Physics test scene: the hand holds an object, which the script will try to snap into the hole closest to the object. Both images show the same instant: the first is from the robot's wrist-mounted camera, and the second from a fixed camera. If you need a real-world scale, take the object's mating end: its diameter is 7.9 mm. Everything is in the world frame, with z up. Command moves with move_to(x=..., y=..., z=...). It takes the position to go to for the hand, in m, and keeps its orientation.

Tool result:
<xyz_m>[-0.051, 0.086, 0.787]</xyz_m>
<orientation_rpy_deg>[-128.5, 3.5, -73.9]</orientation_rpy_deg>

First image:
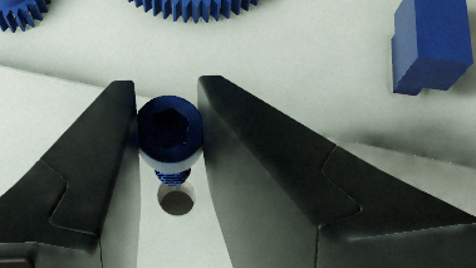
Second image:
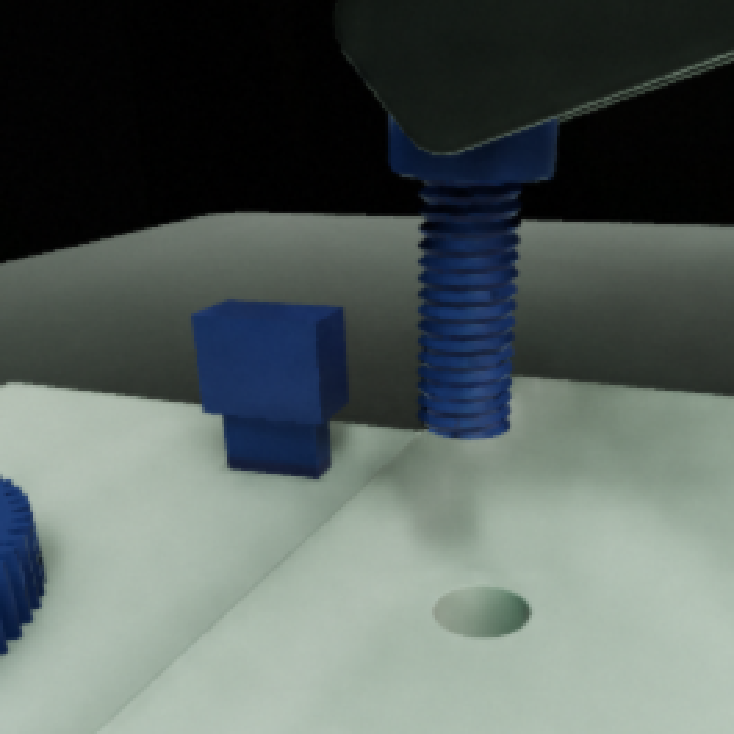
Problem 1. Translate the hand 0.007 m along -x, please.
move_to(x=-0.058, y=0.086, z=0.787)
